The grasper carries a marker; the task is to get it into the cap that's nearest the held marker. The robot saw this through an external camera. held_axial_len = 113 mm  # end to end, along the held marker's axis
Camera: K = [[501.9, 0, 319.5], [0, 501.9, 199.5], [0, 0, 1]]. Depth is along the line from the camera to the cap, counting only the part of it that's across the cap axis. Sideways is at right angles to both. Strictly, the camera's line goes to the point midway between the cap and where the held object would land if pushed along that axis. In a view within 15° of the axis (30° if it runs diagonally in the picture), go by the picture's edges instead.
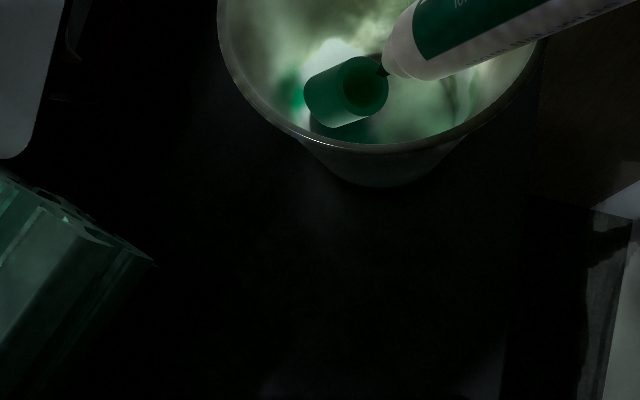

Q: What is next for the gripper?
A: Tilt the marker's tail end 3° toward the bottom of the picture and 3° further from the camera, pivoting on its leading end. Shift the marker 2.4 mm toward the bottom of the picture and 1.9 mm nearer to the camera. Then slide it straight in.

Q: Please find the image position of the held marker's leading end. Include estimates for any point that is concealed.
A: [381, 69]

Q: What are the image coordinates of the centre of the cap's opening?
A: [363, 86]

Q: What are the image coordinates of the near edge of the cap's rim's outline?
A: [344, 93]

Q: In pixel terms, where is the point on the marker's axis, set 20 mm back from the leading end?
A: [421, 47]

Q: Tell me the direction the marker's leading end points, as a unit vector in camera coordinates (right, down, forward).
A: [-0.31, -0.01, 0.95]

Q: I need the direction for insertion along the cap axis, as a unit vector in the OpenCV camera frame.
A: [-0.39, -0.04, 0.92]

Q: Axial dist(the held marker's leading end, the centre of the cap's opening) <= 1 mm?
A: no

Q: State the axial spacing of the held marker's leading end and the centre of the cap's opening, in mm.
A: 8.7 mm

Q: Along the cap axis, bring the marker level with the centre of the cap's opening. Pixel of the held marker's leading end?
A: [366, 75]
